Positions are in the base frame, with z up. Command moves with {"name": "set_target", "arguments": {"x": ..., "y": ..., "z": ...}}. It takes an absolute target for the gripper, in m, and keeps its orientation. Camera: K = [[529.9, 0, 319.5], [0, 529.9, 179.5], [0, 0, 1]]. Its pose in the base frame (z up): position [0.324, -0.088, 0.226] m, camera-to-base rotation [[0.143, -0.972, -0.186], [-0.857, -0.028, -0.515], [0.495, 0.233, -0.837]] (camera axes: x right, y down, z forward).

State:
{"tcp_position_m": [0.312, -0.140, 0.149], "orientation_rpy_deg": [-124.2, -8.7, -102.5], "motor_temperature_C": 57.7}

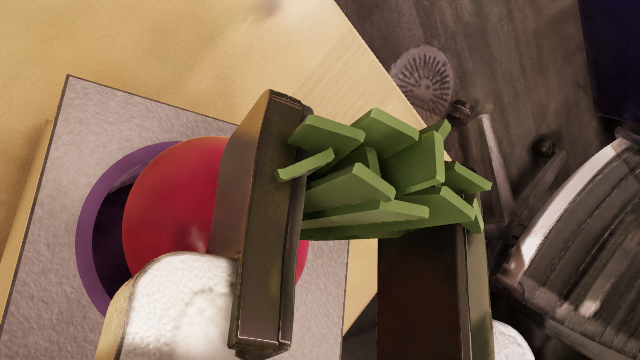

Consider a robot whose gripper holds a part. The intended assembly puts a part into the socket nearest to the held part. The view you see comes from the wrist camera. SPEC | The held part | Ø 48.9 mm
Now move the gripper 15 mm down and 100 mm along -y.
{"name": "set_target", "arguments": {"x": 0.312, "y": -0.240, "z": 0.134}}
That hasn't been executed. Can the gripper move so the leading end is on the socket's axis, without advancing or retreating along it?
{"name": "set_target", "arguments": {"x": 0.312, "y": -0.137, "z": 0.149}}
